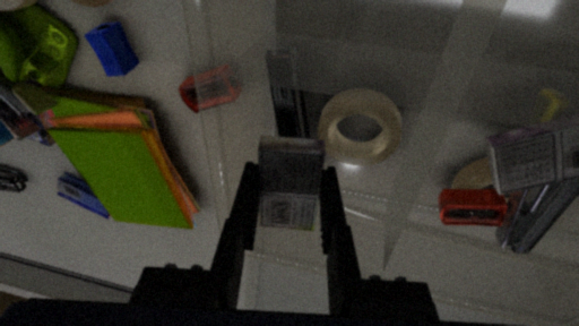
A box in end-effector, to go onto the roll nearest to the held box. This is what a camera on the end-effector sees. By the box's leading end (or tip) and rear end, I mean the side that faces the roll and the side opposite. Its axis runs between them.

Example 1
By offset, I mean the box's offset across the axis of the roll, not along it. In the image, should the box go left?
No
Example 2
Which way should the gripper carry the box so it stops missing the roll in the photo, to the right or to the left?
It should carry it to the right.
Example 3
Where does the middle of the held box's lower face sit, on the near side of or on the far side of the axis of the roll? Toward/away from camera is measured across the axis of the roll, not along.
Far side
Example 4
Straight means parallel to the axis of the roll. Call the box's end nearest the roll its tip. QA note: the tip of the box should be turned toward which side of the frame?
Right
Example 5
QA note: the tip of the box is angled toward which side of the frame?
Left
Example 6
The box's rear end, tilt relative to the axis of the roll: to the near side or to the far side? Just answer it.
Near side
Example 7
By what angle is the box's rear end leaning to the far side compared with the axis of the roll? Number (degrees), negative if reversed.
-4
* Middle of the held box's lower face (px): [290, 179]
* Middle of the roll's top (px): [358, 135]
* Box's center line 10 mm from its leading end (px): [288, 193]
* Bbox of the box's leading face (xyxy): [261, 134, 325, 216]
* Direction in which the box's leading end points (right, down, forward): [0.07, -0.64, 0.77]
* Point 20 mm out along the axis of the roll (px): [355, 159]
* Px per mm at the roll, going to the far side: 1.4
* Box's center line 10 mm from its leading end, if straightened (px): [285, 194]
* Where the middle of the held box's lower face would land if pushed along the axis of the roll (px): [305, 129]
